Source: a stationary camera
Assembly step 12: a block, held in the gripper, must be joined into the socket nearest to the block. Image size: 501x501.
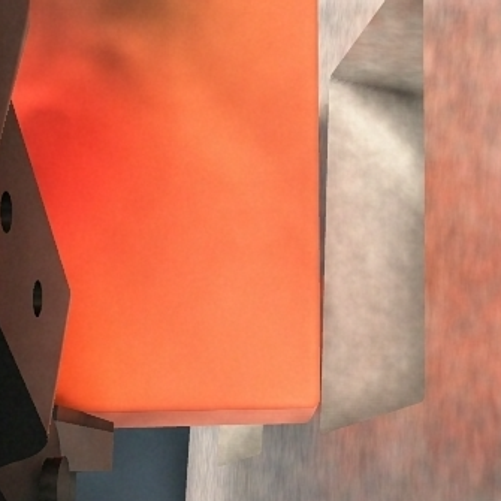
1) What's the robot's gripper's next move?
Tilt the block's tail end 7 degrees toward the top of the picture and 13 degrees toward the viewer, pivoting on its leading end. Twist it 3 degrees anticlockwise, as seen from its tail end. Move the block 2 mm toward the top of the picture and 4 mm toward the viewer. Then push it straight in.
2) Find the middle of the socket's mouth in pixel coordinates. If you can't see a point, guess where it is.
(368, 207)
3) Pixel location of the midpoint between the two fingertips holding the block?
(41, 216)
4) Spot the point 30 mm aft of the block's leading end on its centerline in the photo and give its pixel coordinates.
(96, 209)
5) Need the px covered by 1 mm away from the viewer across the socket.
2.3
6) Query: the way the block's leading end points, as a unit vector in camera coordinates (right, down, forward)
[0.98, 0.01, 0.22]
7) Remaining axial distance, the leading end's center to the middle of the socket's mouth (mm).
6 mm
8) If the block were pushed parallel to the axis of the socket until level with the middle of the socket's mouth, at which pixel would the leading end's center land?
(357, 220)
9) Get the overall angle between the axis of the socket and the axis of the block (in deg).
14 degrees
